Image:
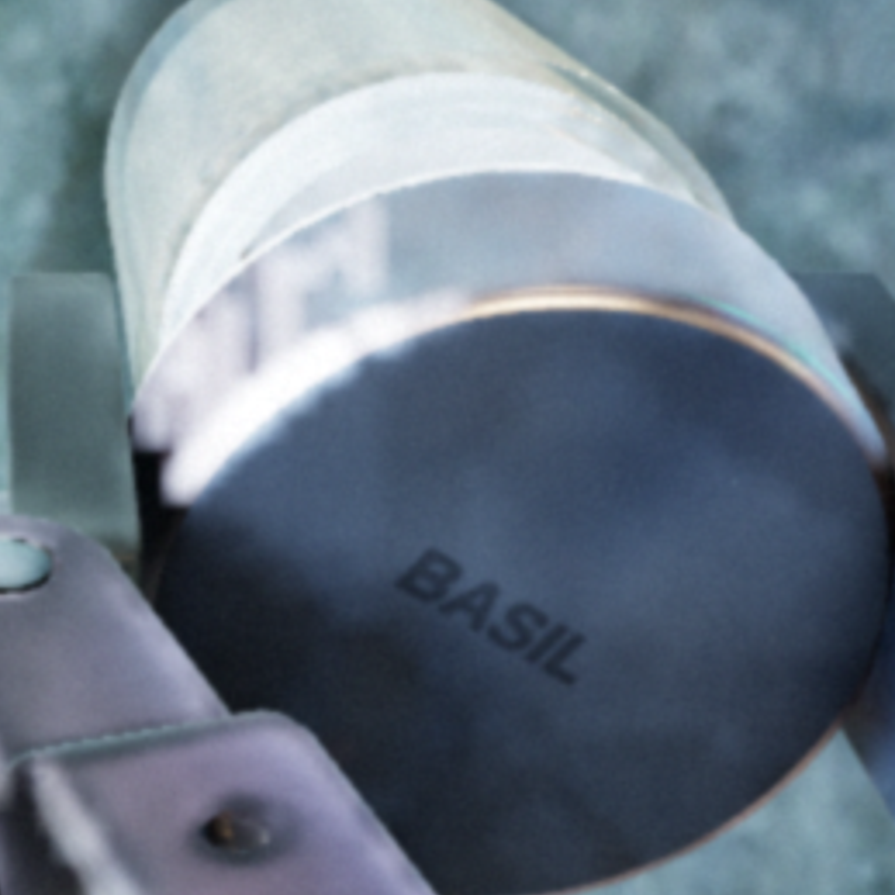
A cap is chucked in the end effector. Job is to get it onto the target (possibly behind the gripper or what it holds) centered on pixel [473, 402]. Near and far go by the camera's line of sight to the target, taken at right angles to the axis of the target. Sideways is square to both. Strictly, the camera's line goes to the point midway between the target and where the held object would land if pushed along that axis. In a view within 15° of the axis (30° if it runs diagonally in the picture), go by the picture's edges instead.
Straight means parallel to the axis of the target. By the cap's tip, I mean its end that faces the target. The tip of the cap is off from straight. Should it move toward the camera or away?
away

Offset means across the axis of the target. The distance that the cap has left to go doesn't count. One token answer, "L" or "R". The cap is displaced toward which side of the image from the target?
L

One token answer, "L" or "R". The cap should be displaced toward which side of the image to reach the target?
R
